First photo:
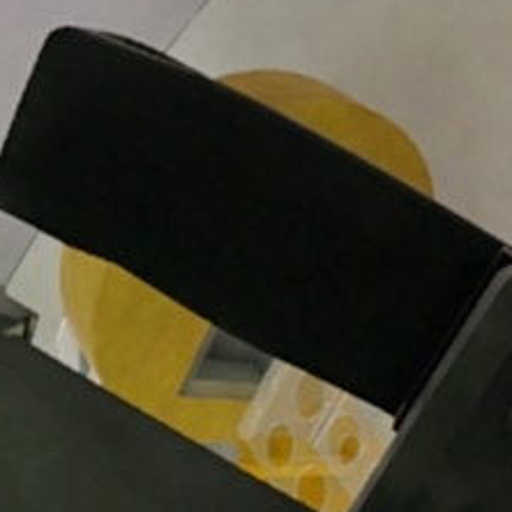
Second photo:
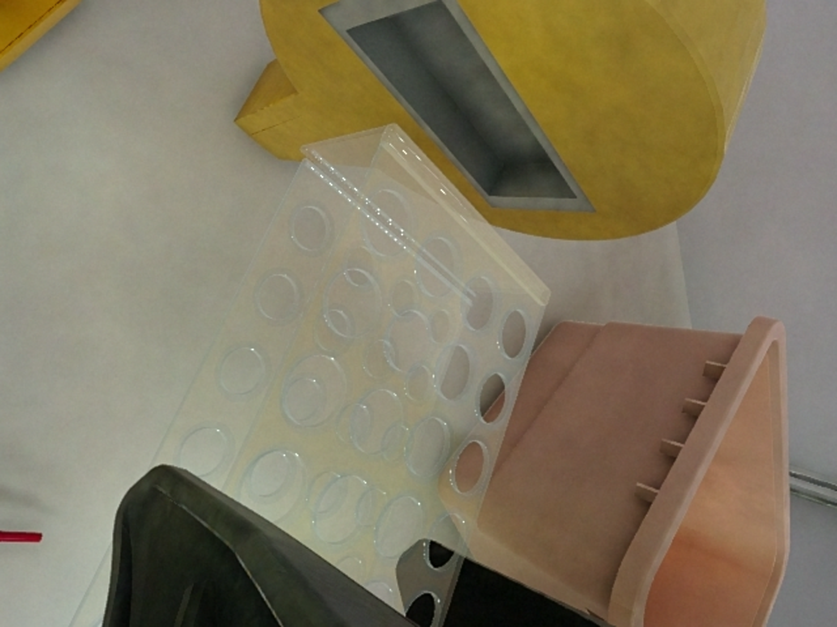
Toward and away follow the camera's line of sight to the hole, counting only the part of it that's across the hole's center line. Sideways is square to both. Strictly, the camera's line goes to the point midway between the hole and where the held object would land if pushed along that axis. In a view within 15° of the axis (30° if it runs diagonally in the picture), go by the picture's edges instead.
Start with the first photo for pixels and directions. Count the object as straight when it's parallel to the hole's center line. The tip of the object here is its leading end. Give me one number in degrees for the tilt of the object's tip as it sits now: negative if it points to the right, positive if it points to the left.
-3°

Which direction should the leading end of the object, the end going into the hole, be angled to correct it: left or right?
left

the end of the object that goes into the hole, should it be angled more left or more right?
left

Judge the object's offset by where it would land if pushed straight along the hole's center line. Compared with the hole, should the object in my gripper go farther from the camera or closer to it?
It should go farther from the camera.

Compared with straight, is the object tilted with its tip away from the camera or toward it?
It's tilted with its tip away from the camera.
